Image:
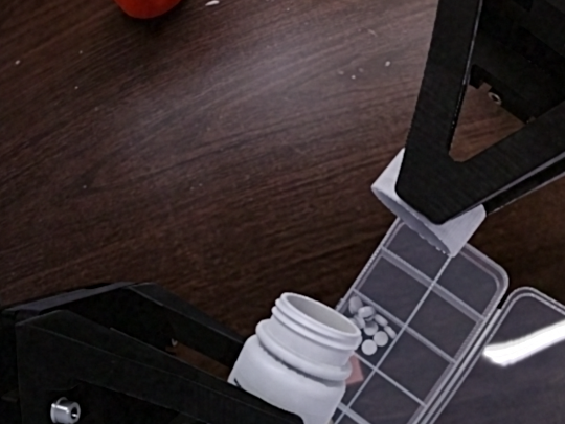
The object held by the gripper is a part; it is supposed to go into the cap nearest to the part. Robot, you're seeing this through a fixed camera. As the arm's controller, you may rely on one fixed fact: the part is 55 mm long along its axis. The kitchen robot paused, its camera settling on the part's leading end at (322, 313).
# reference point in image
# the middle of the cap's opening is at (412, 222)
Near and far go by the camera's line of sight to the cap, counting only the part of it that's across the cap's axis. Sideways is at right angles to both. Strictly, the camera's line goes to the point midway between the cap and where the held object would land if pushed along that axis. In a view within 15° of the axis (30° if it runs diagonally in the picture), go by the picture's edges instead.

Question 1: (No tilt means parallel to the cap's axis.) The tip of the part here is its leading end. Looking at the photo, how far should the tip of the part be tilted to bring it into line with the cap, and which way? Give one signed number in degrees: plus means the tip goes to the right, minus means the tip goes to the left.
13°
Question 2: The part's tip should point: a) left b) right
b
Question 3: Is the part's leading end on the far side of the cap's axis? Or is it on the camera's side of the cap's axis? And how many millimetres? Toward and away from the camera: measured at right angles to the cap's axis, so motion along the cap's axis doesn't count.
Can't tell exactly from this view: somewhere between 4.0 mm to the camera's side and 7.0 mm to the far side. I'd look again from closer, or from another side.
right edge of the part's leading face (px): (362, 334)
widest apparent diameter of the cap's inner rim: 99 px
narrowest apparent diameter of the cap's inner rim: 12 px
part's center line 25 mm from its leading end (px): (284, 387)
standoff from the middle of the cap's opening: 36.0 mm
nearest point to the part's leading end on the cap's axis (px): (330, 321)
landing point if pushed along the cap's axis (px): (403, 214)
